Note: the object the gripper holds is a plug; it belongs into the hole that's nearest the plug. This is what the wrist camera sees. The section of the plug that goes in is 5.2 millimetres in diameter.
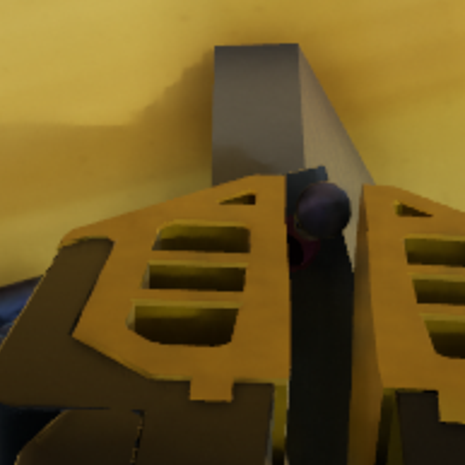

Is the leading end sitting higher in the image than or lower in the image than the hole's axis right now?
Higher
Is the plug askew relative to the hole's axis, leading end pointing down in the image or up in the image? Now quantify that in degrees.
5° up
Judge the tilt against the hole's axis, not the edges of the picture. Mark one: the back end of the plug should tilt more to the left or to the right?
right
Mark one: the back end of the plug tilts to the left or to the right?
left
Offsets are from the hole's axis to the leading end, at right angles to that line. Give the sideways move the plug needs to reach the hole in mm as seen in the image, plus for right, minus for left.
-2 mm
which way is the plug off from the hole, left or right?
right
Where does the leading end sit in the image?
(311, 222)
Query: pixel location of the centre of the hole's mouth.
(292, 243)
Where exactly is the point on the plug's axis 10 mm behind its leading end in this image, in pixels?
(318, 214)
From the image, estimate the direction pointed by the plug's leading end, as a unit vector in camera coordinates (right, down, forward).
[-0.11, 0.32, 0.94]
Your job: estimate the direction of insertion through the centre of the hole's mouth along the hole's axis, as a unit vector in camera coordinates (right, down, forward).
[-0.17, 0.40, 0.90]
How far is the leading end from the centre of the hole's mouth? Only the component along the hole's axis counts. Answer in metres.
Hard to tell when looking along the axis: about 0.000 to 0.009 m. A side view would settle it.
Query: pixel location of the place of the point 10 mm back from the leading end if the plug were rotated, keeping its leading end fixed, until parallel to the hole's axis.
(323, 208)
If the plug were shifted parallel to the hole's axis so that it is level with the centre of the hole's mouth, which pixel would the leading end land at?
(308, 224)
